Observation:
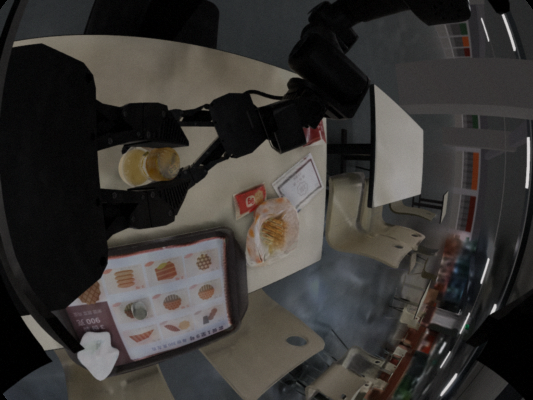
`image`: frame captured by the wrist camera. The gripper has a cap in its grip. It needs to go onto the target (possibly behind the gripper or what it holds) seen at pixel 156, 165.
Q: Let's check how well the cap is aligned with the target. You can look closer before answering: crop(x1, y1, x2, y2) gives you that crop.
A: crop(90, 110, 190, 210)
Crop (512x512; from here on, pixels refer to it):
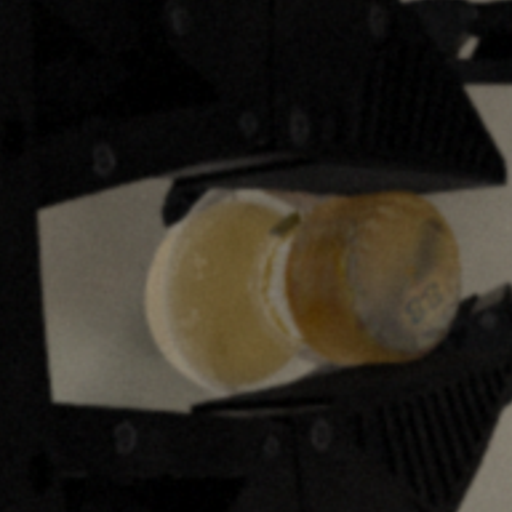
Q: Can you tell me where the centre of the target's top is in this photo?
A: (338, 282)
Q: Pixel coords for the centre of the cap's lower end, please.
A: (347, 280)
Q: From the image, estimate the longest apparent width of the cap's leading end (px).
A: 167 px
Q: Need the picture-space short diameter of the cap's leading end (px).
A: 121 px
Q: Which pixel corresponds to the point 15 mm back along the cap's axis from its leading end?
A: (401, 276)
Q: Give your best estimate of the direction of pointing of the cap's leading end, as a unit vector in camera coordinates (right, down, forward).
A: [-0.93, -0.04, 0.36]
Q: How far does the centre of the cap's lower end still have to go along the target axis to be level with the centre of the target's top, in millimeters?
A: Hard to tell from nearly end-on: about 0 to 23 mm. A look from the side would help.
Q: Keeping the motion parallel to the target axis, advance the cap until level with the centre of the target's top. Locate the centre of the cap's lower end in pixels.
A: (336, 282)
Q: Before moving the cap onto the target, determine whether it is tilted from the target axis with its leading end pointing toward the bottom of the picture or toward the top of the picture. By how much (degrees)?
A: Down, 1°
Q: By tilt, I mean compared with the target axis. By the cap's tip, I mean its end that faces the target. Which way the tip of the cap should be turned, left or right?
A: It should be turned to the right.
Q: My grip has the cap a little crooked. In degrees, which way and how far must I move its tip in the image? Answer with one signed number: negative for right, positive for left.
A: -29°
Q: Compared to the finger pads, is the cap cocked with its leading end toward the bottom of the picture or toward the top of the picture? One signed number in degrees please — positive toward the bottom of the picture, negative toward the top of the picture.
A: -1
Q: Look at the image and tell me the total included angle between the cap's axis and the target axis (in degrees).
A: 29°
